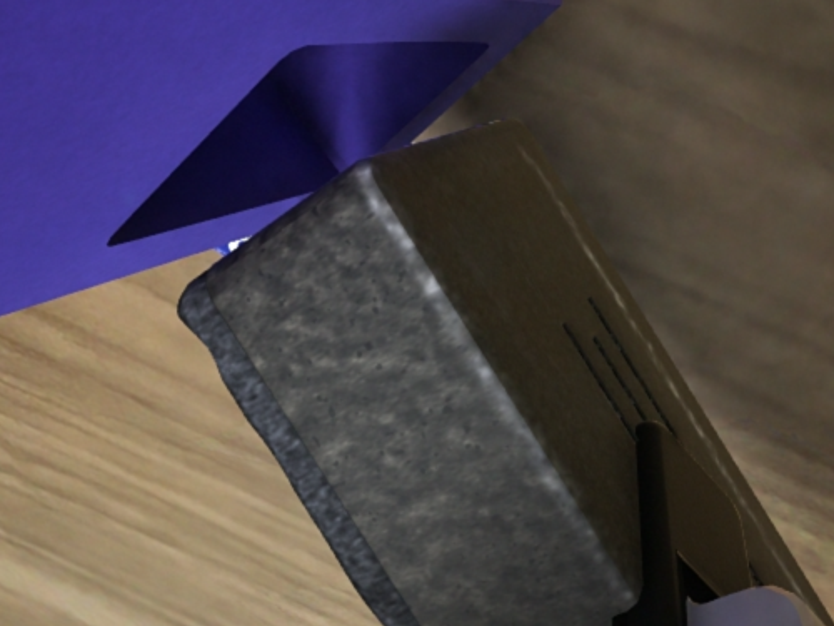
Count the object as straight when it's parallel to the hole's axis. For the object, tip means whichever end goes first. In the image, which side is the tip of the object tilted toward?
Right
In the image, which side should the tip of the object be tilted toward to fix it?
Left
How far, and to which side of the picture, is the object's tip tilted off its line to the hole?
5° to the right
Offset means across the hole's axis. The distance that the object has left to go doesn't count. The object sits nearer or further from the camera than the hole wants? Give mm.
Further, 5 mm.
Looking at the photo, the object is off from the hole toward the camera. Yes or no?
No
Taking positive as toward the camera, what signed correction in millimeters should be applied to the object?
+5 mm
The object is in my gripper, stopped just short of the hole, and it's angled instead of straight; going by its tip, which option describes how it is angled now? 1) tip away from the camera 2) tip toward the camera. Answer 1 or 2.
2
